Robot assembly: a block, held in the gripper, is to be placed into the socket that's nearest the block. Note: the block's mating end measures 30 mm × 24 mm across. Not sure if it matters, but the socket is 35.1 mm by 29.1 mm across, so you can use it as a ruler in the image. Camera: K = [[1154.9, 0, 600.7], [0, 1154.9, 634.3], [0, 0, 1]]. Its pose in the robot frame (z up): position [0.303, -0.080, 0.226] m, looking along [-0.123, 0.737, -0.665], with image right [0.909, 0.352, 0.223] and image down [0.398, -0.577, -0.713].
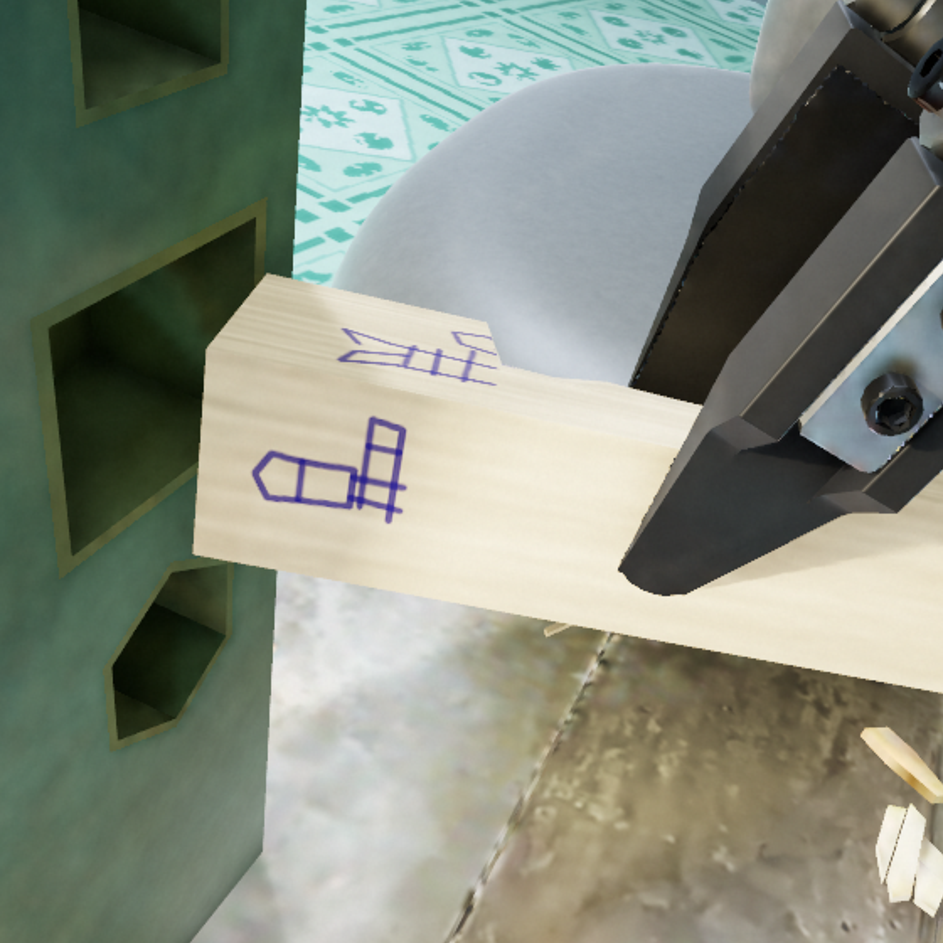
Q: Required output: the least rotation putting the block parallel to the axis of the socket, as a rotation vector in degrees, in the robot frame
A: [0, -1, -21]
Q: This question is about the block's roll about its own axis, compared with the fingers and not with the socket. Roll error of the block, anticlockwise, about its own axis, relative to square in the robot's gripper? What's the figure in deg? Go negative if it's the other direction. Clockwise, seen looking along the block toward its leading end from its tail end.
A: -11
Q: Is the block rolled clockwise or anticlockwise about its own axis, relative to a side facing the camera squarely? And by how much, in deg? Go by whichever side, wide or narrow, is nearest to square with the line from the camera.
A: 23° anticlockwise
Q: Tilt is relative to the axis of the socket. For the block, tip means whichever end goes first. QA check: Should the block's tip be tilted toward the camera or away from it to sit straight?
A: The tip should be tilted 17° away from the camera.
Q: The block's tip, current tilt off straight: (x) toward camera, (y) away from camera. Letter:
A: x
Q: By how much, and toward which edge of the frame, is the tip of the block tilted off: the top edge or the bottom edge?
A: 12° toward the bottom edge
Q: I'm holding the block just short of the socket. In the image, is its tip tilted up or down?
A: Down
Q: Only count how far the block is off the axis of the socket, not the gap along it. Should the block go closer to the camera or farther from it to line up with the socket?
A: Closer
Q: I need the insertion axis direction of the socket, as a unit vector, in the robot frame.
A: [-1.00, 0.00, 0.00]
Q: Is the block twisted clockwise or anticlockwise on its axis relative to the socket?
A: Clockwise
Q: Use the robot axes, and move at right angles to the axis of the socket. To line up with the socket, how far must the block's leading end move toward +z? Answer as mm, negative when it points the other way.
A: 1.2
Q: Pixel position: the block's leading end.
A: x=231, y=406
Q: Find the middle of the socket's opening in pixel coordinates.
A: x=166, y=382
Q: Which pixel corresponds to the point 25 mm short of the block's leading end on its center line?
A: x=442, y=450
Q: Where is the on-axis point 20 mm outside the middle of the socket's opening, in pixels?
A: x=317, y=447
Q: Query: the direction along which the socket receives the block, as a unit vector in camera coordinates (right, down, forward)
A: [-0.91, -0.40, 0.12]
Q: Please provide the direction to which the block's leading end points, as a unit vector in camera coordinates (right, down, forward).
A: [-0.97, -0.18, -0.16]
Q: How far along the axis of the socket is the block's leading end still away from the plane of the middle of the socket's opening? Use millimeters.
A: 7.3 mm
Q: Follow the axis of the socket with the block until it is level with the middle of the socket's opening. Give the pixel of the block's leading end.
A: x=178, y=383
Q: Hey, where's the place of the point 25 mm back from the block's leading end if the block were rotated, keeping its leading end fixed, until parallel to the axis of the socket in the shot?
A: x=420, y=488
